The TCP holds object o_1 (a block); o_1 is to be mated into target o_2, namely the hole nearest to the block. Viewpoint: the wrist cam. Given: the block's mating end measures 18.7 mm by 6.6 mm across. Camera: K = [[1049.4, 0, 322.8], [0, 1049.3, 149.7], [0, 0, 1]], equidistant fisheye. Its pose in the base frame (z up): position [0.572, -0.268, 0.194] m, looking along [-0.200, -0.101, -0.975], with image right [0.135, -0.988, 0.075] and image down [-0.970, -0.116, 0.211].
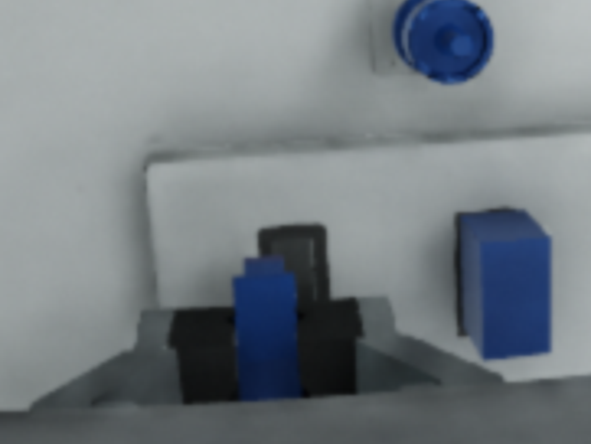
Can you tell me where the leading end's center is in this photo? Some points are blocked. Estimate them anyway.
(267, 306)

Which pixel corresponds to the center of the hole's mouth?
(295, 290)

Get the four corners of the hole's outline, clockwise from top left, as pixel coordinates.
(270, 240), (313, 237), (319, 339), (278, 342)

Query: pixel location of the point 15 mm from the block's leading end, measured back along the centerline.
(268, 350)

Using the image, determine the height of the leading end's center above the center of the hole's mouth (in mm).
10

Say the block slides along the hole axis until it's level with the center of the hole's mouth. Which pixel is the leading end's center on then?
(265, 285)

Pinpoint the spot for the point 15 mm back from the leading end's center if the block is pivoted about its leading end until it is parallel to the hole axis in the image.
(269, 340)

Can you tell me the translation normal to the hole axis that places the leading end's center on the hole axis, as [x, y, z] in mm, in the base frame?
[-0.4, -5.4, 0.0]

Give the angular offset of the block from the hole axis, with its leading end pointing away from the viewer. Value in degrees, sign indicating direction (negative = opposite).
-7

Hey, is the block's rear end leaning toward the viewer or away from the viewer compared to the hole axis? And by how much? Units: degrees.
7 degrees away

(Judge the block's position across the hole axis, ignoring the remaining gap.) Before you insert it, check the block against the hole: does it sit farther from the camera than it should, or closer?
Closer

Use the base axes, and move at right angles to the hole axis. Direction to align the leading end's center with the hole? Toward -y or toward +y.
-y

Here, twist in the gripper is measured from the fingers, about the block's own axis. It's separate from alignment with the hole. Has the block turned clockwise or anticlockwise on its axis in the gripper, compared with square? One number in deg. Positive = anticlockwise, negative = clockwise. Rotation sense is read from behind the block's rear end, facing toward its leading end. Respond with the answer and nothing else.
0

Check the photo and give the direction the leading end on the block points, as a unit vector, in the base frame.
[0.12, 0.01, -0.99]
